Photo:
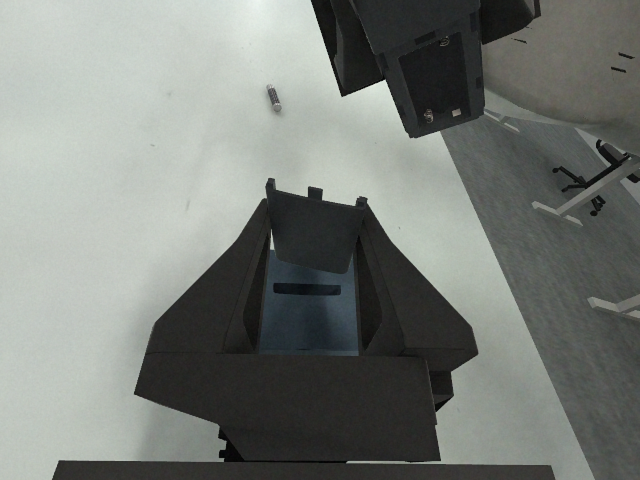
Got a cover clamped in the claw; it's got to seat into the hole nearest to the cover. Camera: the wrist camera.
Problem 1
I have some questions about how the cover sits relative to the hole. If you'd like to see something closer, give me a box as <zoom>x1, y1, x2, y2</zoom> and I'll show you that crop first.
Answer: <zoom>200, 160, 360, 320</zoom>
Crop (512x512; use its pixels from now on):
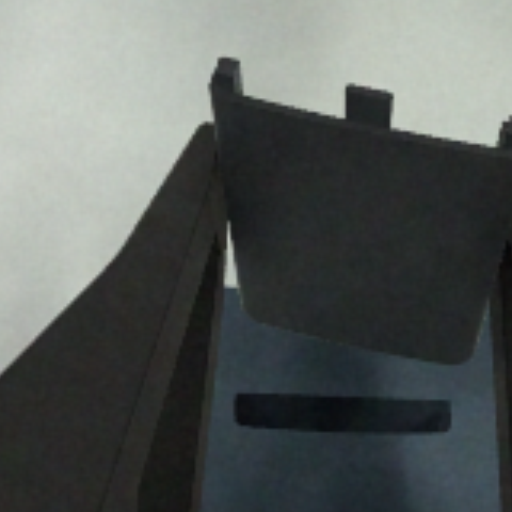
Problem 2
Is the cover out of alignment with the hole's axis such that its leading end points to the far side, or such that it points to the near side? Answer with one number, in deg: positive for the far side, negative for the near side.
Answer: 2
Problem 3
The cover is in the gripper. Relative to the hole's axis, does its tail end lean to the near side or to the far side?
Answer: near side
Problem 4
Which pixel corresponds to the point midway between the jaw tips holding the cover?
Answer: (361, 149)
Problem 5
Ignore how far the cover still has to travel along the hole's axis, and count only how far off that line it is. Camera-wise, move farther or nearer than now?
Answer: Nearer
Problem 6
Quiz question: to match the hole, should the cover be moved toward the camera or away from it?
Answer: Toward it
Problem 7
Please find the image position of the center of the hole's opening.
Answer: (343, 414)
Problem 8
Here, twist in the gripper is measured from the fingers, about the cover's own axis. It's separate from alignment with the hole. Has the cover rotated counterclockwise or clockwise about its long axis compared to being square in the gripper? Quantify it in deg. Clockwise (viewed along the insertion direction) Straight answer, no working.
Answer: 12 deg clockwise
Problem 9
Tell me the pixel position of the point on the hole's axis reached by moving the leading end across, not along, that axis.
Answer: (357, 356)
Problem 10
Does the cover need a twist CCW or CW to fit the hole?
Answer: It needs a 13° twist CCW.
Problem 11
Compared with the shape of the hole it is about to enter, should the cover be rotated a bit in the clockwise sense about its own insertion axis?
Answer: No
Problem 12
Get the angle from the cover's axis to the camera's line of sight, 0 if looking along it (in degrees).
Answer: 26
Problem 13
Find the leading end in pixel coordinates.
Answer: (357, 333)
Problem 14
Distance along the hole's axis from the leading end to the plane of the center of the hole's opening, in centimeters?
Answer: 2.34 cm
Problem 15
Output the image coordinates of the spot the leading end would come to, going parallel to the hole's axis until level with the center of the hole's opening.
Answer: (344, 393)
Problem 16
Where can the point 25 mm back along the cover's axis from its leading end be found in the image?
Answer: (362, 254)
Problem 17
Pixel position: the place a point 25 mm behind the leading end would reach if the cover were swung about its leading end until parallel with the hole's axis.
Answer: (376, 252)
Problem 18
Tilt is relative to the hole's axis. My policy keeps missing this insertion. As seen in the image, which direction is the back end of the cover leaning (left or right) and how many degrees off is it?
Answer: Left, 4 degrees
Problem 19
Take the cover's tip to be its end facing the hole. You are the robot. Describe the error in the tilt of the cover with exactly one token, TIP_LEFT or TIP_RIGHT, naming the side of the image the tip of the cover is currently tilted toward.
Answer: TIP_RIGHT
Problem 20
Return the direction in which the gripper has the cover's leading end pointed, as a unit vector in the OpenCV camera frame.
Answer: [-0.05, 0.51, 0.86]
